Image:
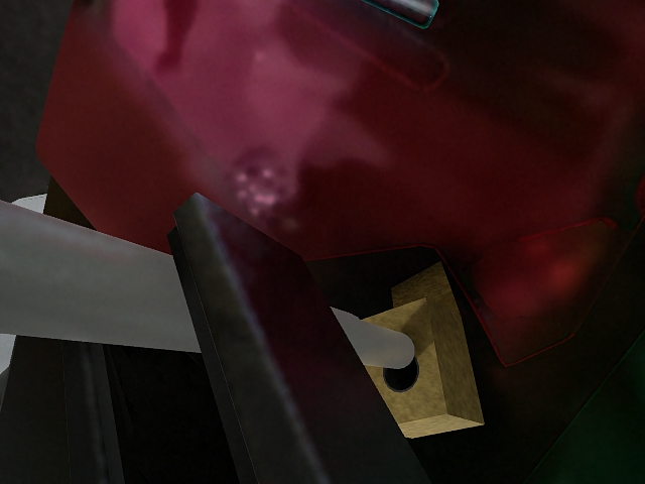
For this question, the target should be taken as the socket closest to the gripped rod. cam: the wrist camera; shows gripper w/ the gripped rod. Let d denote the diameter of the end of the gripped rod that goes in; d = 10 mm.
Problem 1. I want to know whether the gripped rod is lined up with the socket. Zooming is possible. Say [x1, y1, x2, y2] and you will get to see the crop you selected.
[300, 260, 450, 410]
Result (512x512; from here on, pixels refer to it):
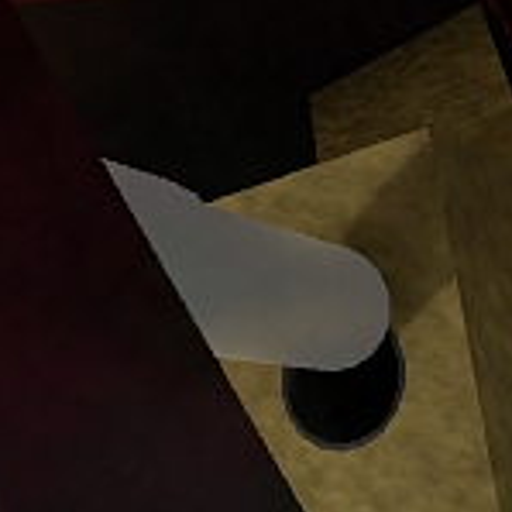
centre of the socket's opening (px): [341, 377]
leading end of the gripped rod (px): [334, 308]
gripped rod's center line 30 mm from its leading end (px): [189, 278]
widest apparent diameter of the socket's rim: 133 px
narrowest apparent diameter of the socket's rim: 110 px
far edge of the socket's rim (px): [290, 357]
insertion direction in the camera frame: [0.63, 0.36, 0.69]
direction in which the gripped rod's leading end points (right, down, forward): [0.45, 0.25, 0.86]
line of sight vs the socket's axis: 33°
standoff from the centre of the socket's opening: 1 mm
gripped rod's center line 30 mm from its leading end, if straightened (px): [108, 218]
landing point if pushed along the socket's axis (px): [342, 311]
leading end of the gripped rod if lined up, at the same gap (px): [334, 374]
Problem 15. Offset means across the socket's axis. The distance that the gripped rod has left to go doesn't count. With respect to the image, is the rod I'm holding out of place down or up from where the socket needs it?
up
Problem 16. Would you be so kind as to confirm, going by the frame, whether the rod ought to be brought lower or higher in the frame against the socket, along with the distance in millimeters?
Lower, 5 mm
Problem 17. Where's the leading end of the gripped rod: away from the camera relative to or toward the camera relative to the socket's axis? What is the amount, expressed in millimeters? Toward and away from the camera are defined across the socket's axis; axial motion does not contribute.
away, 2 mm
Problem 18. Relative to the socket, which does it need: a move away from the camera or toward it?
toward
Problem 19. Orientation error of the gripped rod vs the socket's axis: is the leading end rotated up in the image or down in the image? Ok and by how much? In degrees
up, 4°
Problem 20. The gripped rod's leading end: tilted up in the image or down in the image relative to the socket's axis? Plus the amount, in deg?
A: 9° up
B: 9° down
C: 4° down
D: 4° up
D
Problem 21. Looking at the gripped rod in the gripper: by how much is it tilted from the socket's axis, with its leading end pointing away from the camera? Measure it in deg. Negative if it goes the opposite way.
15
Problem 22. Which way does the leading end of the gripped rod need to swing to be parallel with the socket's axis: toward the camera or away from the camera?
toward
